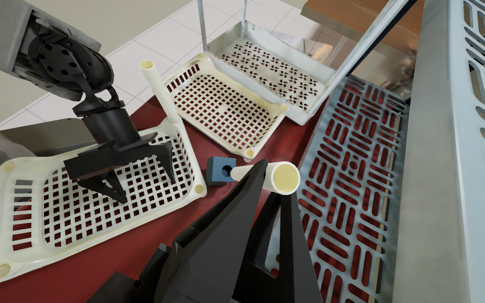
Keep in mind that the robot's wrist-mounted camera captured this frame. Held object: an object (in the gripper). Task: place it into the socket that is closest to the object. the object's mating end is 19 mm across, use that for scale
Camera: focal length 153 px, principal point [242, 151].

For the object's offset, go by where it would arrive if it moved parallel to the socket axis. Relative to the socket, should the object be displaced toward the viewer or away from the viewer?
Away from the viewer

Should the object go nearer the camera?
No

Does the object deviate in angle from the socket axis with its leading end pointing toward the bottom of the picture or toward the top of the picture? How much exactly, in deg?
2° up

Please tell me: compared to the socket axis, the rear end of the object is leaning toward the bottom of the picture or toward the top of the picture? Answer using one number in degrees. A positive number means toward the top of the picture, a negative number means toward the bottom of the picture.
-2

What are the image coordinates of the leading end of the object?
[235, 173]

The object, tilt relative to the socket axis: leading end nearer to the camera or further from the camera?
Further

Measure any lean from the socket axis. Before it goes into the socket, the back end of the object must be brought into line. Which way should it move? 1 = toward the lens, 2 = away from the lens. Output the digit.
2

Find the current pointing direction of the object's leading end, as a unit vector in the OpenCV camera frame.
[-0.26, 0.12, 0.96]

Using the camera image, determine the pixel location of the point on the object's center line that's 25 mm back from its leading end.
[239, 173]

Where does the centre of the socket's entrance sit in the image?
[227, 171]

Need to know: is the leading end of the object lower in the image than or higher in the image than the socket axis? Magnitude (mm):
5.2 mm lower

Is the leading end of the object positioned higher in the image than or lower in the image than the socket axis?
Lower

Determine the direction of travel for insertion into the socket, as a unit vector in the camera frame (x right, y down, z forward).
[-0.45, 0.16, 0.88]

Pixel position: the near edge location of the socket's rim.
[221, 171]

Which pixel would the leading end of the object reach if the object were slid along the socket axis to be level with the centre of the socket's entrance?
[225, 174]
